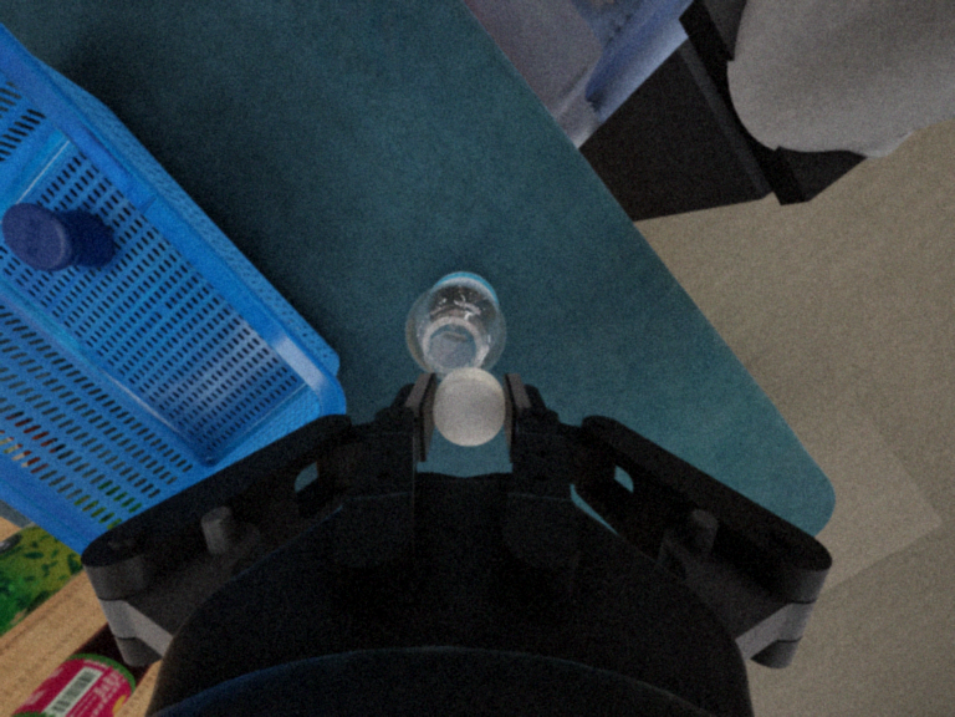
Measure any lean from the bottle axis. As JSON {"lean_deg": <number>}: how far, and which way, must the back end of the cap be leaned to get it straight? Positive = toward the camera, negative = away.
{"lean_deg": -7}

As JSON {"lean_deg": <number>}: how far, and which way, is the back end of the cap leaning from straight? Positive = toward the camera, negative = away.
{"lean_deg": 7}

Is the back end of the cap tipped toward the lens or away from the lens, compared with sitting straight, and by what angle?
Toward the lens, 7°

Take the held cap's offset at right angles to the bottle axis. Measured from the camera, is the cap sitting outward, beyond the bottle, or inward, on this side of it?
Outward

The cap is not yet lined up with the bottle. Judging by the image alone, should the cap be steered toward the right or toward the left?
Toward the left

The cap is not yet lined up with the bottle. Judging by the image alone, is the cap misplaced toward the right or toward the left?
Toward the right

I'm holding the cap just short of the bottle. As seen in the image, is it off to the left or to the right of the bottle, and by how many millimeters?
To the right, 12 mm
